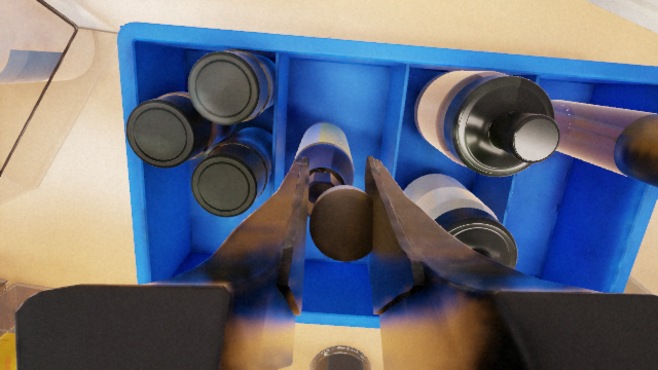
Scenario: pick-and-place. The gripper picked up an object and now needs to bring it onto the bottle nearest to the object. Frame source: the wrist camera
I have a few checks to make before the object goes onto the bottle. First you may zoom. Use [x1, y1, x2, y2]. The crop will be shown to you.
[270, 130, 430, 290]
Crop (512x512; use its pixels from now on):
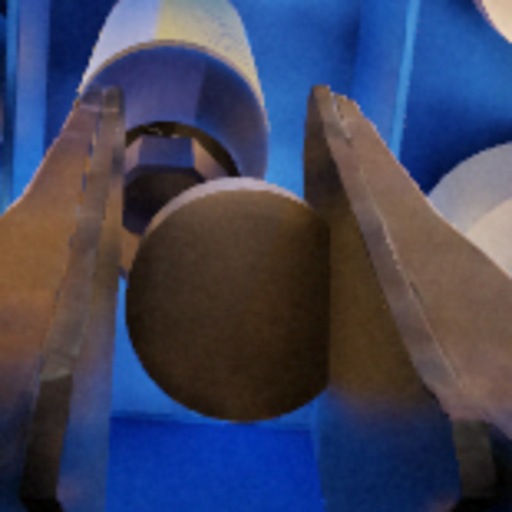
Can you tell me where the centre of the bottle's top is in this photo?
[163, 229]
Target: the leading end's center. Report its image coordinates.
[236, 281]
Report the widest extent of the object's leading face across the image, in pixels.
211
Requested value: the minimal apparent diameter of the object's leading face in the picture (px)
206
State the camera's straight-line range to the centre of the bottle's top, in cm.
17.7 cm
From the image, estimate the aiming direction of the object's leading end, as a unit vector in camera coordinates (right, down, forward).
[0.00, -0.07, 1.00]
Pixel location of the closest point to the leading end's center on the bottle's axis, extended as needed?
[159, 291]
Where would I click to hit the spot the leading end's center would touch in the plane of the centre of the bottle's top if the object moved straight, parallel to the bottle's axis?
[230, 220]
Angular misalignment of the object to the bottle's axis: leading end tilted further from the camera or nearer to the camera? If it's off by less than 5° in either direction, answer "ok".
Further
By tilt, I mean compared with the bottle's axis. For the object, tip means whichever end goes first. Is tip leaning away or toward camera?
away
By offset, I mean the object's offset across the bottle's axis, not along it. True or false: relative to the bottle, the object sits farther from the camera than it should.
False
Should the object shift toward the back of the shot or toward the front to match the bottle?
Toward the back
